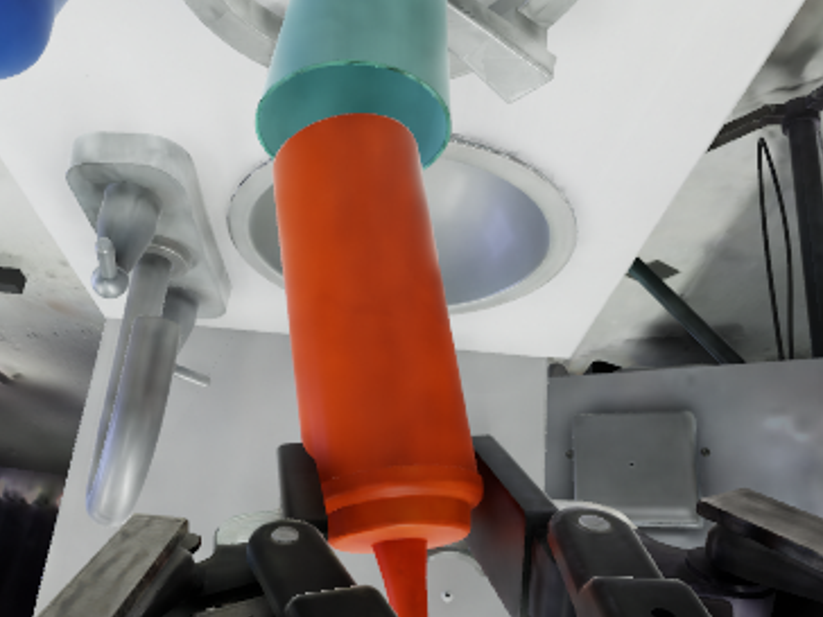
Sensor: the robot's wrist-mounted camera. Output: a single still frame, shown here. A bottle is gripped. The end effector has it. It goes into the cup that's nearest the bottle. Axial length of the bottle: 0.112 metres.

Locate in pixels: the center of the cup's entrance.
(350,131)

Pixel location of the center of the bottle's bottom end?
(343,160)

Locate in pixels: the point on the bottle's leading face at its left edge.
(271,167)

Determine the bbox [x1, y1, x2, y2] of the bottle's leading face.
[272, 109, 417, 204]

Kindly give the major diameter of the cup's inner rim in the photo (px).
187 px

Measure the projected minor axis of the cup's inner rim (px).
121 px

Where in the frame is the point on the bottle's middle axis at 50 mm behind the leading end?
(370,345)

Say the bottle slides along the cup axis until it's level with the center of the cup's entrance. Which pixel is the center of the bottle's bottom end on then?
(348,124)

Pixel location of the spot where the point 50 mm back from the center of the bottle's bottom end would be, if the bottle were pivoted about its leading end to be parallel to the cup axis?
(317,348)

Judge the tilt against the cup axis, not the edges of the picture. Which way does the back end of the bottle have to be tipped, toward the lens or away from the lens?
Away from the lens

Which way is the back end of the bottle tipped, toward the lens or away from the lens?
Toward the lens

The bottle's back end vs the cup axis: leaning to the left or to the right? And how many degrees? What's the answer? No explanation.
right, 13.1 deg

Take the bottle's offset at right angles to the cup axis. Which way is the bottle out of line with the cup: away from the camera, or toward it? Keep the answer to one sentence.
It is out of line toward the camera.
